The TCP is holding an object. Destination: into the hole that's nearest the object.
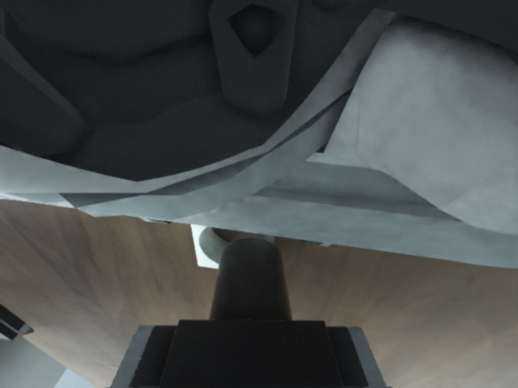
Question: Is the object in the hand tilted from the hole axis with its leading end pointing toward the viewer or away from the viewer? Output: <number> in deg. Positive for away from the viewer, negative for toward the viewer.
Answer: 9
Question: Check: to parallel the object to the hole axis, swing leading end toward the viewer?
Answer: Yes
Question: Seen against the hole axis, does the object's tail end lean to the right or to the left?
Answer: Right
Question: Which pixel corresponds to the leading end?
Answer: (251, 261)
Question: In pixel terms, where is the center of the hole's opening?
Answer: (232, 247)
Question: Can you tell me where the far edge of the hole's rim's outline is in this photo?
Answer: (228, 267)
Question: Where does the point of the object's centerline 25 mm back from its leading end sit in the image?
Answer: (251, 301)
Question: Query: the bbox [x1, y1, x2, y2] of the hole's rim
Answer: [199, 222, 266, 269]
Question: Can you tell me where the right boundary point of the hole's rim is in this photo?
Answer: (266, 256)
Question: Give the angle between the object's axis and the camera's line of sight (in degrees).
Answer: 47°
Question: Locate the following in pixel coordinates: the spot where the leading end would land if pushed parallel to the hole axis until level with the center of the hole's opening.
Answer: (253, 252)
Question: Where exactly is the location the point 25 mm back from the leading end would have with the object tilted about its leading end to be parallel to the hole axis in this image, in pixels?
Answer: (243, 304)
